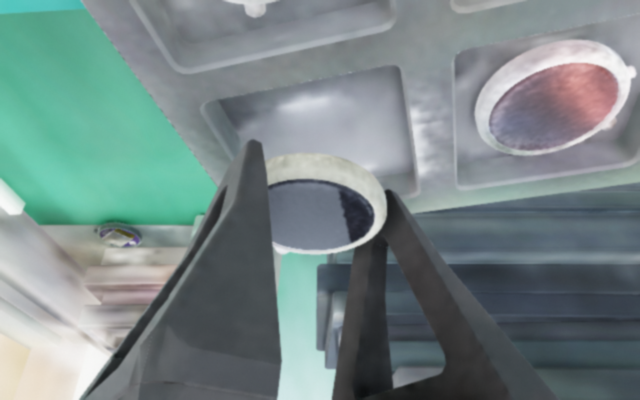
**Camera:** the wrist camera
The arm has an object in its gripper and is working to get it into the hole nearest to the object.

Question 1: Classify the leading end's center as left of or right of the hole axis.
left
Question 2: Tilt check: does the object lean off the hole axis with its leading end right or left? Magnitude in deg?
right, 2°
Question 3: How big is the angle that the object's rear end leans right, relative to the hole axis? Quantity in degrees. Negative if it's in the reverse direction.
-2
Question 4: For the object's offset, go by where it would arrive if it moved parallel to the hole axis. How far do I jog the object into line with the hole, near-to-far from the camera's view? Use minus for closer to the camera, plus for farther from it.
+5.3 mm
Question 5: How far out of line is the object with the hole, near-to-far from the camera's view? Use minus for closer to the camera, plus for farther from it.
-5.3 mm
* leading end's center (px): [311, 197]
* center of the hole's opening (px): [322, 156]
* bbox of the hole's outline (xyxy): [196, 62, 420, 218]
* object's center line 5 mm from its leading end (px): [310, 210]
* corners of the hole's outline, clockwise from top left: [196, 104], [402, 62], [420, 196], [269, 218]
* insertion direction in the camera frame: [0.00, -0.82, 0.57]
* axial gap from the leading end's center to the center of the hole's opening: 21.1 mm
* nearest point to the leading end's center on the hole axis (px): [322, 207]
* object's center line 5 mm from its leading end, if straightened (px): [311, 211]
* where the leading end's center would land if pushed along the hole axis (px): [311, 145]
